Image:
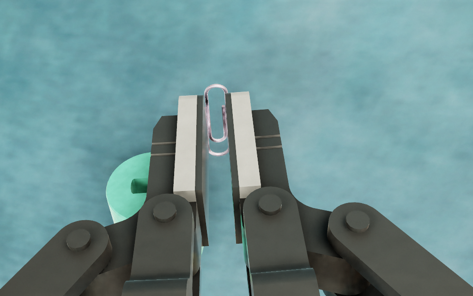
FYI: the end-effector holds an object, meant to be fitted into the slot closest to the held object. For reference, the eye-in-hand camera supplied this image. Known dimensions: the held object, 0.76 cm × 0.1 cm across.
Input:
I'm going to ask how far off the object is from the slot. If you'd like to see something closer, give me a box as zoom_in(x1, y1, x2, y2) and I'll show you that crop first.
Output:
zoom_in(70, 0, 350, 280)
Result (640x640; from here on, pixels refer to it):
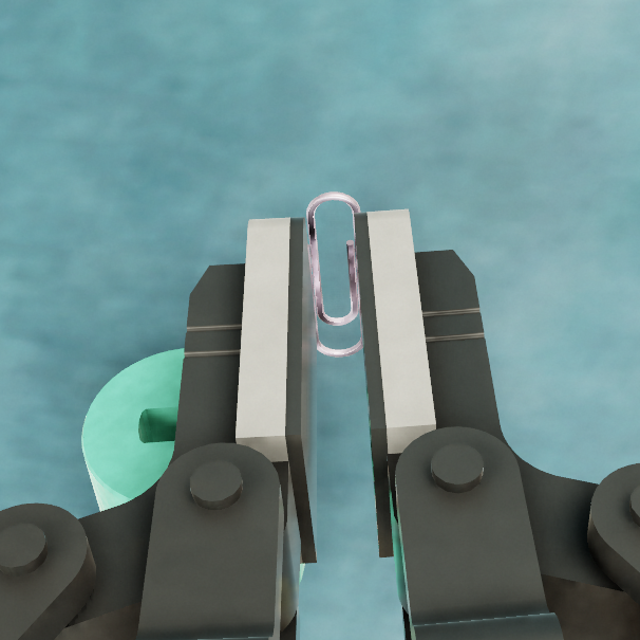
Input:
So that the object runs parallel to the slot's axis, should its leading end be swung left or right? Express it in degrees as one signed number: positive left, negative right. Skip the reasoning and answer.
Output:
1
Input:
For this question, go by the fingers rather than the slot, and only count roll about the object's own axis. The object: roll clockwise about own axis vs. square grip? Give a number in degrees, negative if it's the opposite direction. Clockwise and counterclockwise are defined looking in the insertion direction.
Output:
-1
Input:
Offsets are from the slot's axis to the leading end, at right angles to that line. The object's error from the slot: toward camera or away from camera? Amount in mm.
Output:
Away from camera, 7 mm.
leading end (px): x=341, y=355
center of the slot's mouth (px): x=185, y=422
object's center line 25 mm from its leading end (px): x=329, y=217
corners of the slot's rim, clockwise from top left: x=139, y=409, x=233, y=402, x=233, y=436, x=137, y=443
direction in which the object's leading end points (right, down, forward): [0.04, 0.68, 0.73]
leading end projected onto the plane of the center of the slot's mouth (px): x=342, y=362
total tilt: 1°
